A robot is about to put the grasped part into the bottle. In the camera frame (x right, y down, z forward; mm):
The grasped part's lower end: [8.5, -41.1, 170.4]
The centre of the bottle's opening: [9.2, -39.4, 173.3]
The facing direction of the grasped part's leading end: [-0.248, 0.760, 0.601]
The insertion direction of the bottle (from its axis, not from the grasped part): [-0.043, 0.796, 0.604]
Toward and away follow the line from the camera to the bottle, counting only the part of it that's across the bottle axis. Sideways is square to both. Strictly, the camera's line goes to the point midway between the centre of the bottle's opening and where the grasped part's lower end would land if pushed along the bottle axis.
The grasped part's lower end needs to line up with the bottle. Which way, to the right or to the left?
Right
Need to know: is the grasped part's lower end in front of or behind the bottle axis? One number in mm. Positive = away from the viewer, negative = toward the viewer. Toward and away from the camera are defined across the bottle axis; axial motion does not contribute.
-1.4
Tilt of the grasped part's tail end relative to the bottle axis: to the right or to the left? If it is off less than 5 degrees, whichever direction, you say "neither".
Right
